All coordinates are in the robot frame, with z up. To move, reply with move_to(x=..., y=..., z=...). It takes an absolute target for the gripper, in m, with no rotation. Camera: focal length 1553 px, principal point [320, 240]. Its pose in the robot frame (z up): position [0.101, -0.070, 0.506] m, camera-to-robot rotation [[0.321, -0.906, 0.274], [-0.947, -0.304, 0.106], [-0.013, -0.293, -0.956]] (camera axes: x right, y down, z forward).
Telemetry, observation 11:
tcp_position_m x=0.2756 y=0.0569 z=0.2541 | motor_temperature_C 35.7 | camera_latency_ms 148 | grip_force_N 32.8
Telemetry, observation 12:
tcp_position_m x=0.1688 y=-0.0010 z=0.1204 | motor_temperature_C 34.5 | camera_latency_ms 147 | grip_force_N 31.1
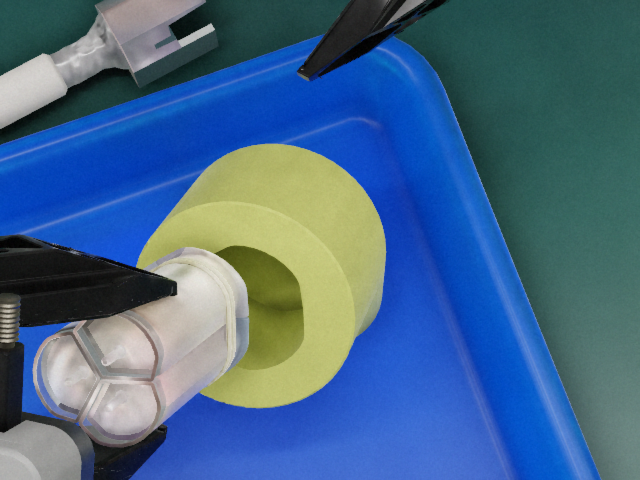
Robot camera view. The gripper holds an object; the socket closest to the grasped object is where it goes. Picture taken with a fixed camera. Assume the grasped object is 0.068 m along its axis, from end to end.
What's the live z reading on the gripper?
0.1204 m

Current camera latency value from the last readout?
147 ms

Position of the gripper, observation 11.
x=0.2756 y=0.0569 z=0.2541

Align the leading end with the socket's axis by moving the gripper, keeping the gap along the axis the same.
move_to(x=0.1702, y=-0.0137, z=0.1217)
